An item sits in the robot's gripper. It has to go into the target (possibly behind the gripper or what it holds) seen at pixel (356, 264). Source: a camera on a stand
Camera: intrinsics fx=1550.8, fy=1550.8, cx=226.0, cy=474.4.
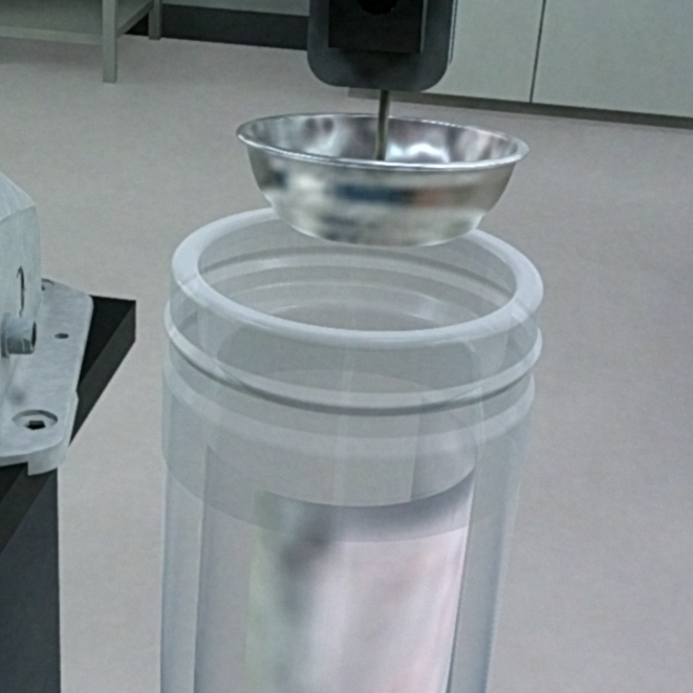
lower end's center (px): (374, 226)
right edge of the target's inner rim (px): (518, 276)
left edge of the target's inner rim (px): (197, 251)
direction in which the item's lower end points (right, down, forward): [-0.05, 0.93, 0.37]
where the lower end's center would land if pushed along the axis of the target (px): (371, 260)
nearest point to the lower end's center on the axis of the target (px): (359, 230)
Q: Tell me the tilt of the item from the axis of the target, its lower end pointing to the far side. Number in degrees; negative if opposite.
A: -7
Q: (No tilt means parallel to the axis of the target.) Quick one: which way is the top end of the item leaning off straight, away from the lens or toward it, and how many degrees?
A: Away from the lens, 7°
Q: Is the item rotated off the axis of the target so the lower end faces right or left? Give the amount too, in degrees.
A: 0°
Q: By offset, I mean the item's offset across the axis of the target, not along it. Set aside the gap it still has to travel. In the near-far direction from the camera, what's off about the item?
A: It's too far from the camera.
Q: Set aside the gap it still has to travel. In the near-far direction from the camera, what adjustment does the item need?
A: Move it nearer the camera.
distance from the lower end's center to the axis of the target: 3.2 mm
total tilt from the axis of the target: 7°
